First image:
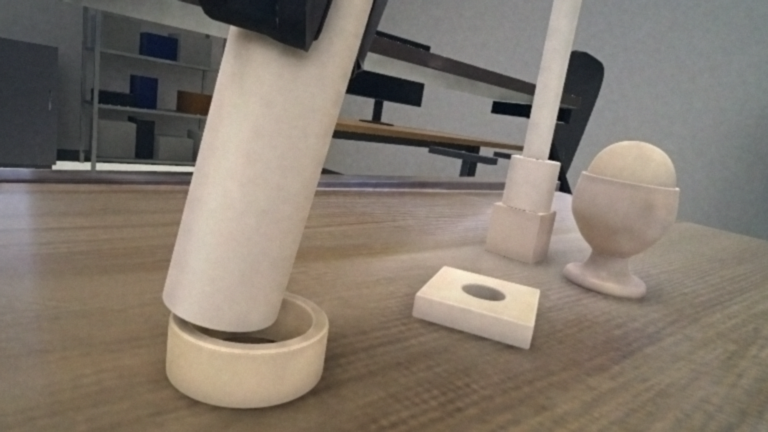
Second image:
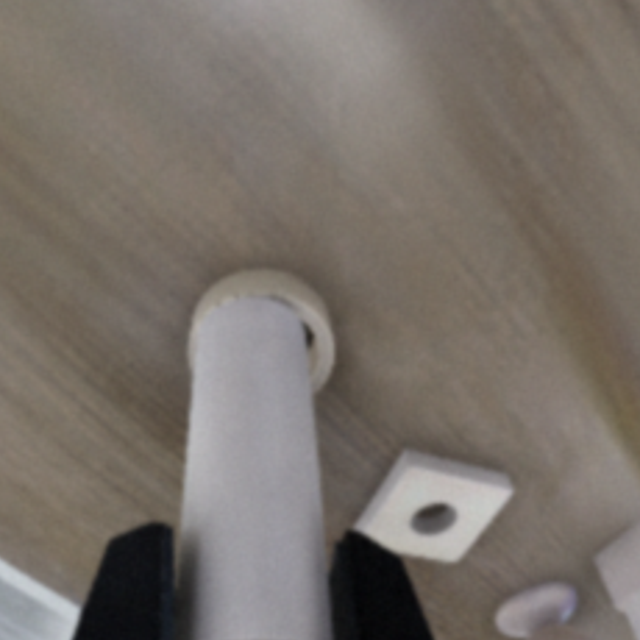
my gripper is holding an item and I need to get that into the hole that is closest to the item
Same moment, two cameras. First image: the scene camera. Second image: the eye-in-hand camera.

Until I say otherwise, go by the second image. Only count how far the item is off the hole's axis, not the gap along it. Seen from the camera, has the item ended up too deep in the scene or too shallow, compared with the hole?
Too shallow

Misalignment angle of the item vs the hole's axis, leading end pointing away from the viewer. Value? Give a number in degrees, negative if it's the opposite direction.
-9

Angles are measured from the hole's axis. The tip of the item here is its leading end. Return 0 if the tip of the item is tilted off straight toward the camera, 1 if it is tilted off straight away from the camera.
0
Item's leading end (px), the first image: (221, 304)
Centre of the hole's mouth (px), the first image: (252, 313)
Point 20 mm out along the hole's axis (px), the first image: (260, 241)
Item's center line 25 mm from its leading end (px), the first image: (246, 214)
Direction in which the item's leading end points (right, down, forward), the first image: [-0.31, 0.93, 0.18]
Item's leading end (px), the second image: (251, 339)
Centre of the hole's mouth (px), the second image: (261, 358)
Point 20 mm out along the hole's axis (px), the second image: (261, 401)
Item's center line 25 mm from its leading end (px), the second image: (252, 407)
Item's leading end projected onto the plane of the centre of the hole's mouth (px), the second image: (251, 334)
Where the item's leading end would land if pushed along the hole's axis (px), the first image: (221, 312)
